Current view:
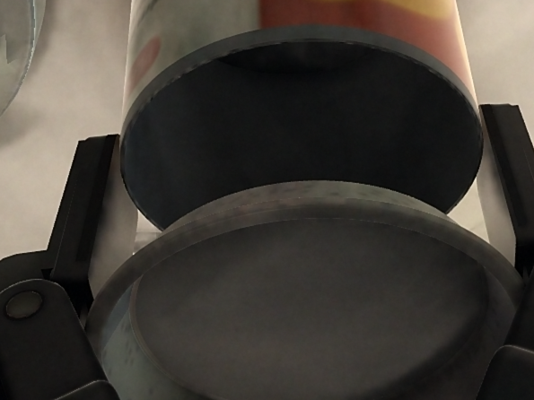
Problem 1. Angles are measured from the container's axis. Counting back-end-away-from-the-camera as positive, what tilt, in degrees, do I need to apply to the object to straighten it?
7 degrees

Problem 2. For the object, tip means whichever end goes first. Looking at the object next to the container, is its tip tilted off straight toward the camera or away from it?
Its tip is tilted off away from the camera.

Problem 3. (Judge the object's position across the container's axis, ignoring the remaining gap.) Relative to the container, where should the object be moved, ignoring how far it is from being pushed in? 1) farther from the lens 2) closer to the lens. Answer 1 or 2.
2

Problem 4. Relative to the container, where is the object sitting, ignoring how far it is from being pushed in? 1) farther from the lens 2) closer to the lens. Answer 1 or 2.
1

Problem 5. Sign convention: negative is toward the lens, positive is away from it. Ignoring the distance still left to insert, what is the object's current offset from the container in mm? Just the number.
1.2
